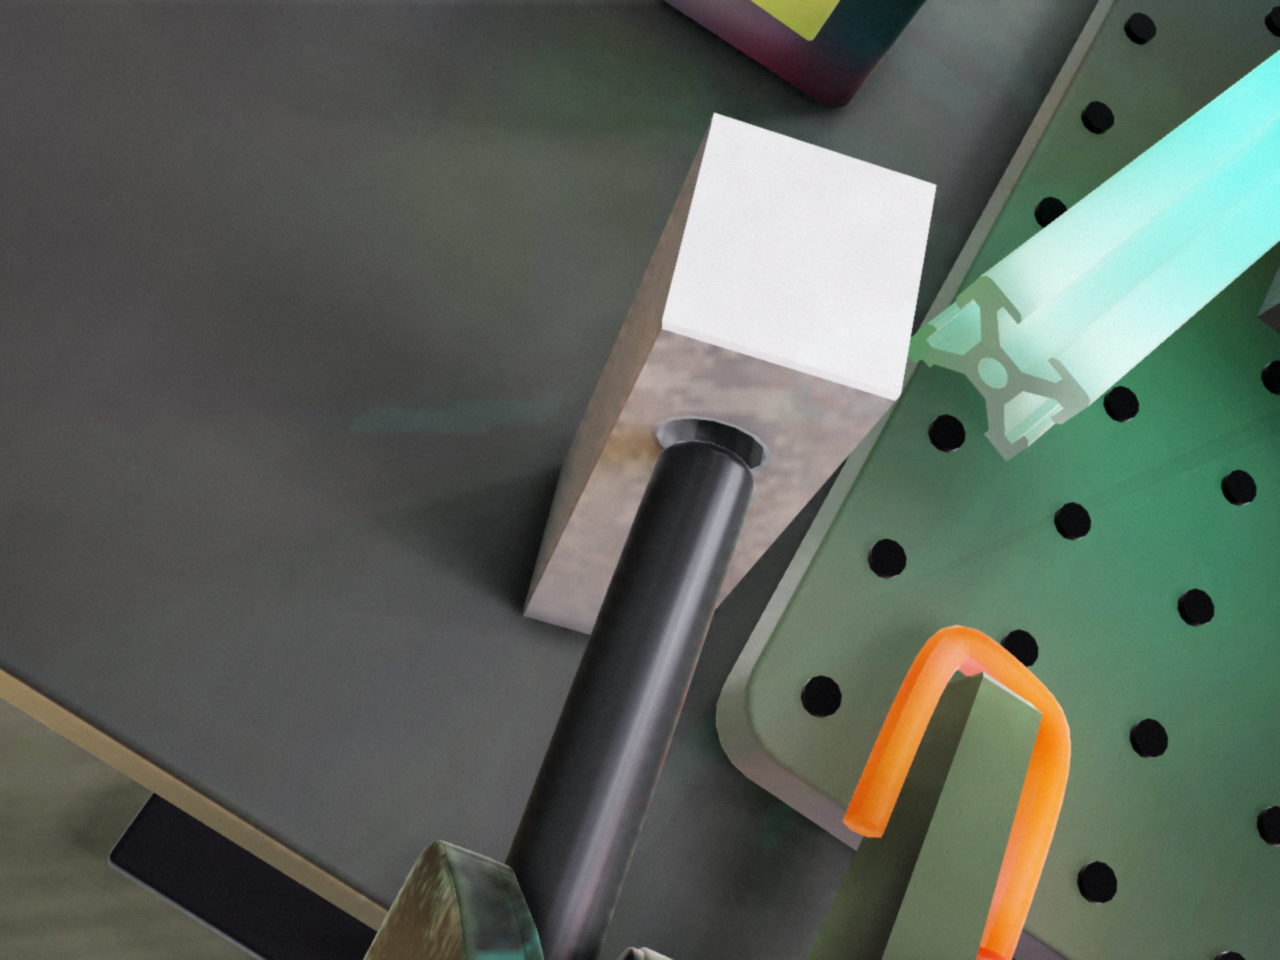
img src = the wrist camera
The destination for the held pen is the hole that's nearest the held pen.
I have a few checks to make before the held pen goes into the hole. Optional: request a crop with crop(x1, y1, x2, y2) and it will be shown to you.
crop(430, 360, 890, 820)
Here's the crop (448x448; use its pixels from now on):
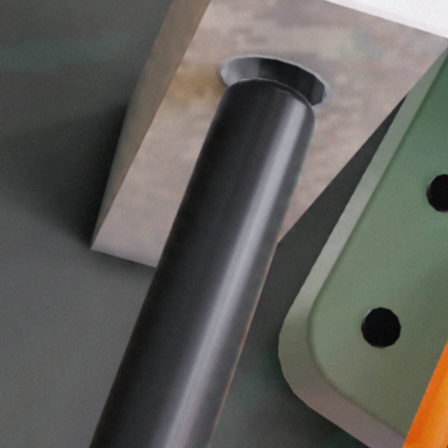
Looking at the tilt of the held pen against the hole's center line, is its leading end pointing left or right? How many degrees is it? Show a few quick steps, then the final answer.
Leading end at (272, 99)
30 mm back along its center line: (188, 339)
If it were straight, that would be at (215, 356)
The difference has a component of 29.7 px left
At about 9.83 px/mm, that's 29.7 / 9.83 = 3.0 mm
Its tail end leans asin(3.0 / 30) = 6° that way, so its leading end points right
Final answer: Right, 6°
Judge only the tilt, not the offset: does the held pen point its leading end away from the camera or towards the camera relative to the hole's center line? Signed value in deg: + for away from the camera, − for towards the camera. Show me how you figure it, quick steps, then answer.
If it were straight, the held pen would be seen about 64° from end-on
It's seen about 59° from end-on
Its tail end leans 64 - 59 = 5° towards the camera, so its leading end points away from the camera
Final answer: 5
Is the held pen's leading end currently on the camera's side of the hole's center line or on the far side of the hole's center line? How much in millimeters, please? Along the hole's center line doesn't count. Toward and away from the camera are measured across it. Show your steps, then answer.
Leading end at (272, 99), hole at (273, 83)
Gap along the axis ≈ 0.9 mm
Pushed straight in, it lands at (274, 92)
Its miss has a component of 8.8 px away from the camera
Scale that way ≈ 3.99 px/mm
Offset = 8.8 / 3.99 = 2.2 mm
Final answer: Far side, 2.2 mm
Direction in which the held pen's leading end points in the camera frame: [0.31, -0.81, 0.50]
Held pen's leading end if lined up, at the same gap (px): (271, 90)
